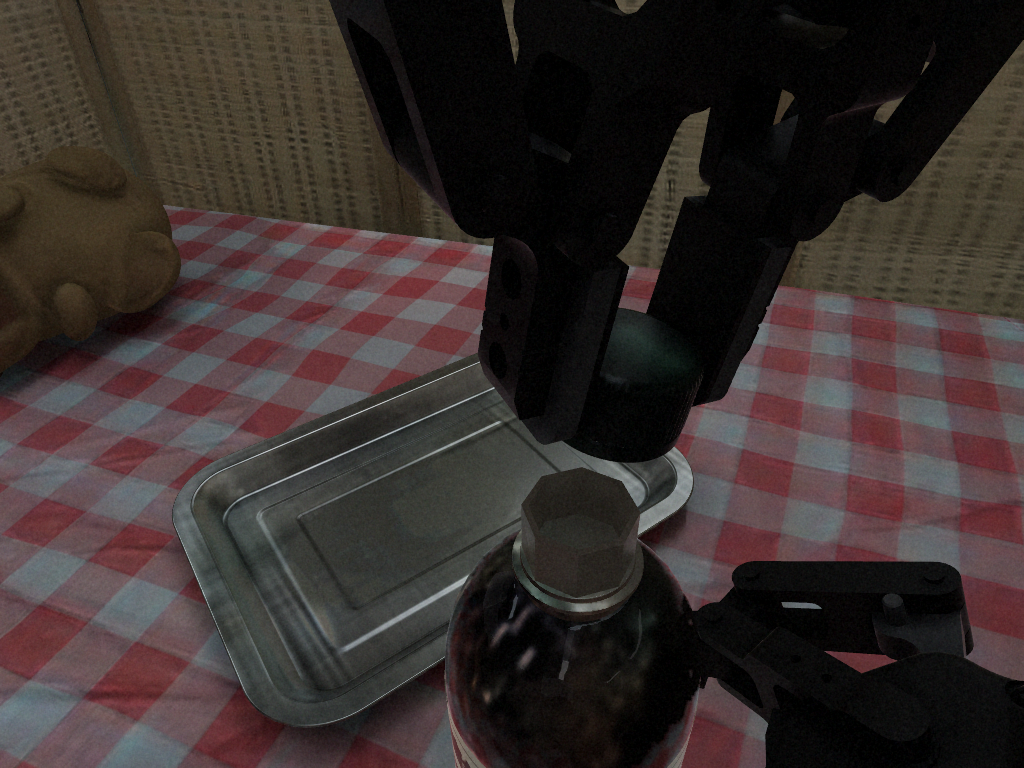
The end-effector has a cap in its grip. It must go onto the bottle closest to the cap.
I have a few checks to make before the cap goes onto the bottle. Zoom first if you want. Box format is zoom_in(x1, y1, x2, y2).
zoom_in(490, 290, 790, 590)
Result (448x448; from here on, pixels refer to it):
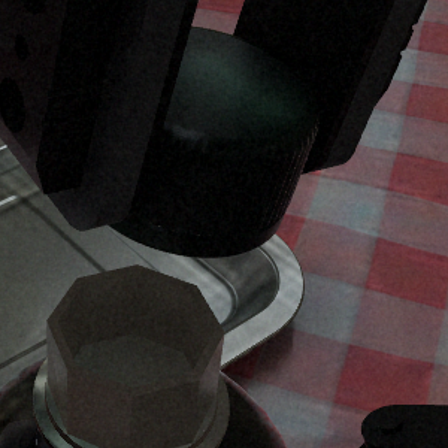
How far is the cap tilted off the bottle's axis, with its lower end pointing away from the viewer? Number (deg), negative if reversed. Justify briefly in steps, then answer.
If it were straight, the cap would be seen about 51° from end-on
It's seen about 53° from end-on
Its top leans 53 - 51 = 2° away from the viewer, so its lower end points toward the viewer
So: -2
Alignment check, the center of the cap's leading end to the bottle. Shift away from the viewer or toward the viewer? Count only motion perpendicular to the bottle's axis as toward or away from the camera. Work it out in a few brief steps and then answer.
Lower end at (176, 184), bottle at (134, 325)
Gap along the axis ≈ 16.6 mm
Pushed straight on, it lands at (169, 271)
Its miss has a component of 57.3 px away from the viewer
Scale that way ≈ 5.04 px/mm
Offset = 57.3 / 5.04 = 11.4 mm
So: toward
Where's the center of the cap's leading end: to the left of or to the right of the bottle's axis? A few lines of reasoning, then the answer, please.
Lower end at (176, 184), bottle at (134, 325)
Gap along the axis ≈ 16.6 mm
Pushed straight on, it lands at (169, 271)
Its miss has a component of 31.2 px to the right
Scale that way ≈ 7.06 px/mm
Offset = 31.2 / 7.06 = 4.4 mm
So: right
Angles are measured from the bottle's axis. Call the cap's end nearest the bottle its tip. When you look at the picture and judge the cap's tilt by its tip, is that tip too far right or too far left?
The tip is too far left.
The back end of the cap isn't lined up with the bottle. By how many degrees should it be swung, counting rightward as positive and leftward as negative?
-10°
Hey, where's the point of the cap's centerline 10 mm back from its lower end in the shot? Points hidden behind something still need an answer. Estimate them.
(194, 125)
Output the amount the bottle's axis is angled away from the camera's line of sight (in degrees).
43
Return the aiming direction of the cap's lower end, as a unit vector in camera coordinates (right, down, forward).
[-0.15, 0.79, 0.59]
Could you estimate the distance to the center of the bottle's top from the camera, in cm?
14.8 cm
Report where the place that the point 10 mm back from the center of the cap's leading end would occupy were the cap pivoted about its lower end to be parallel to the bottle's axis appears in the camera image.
(181, 125)
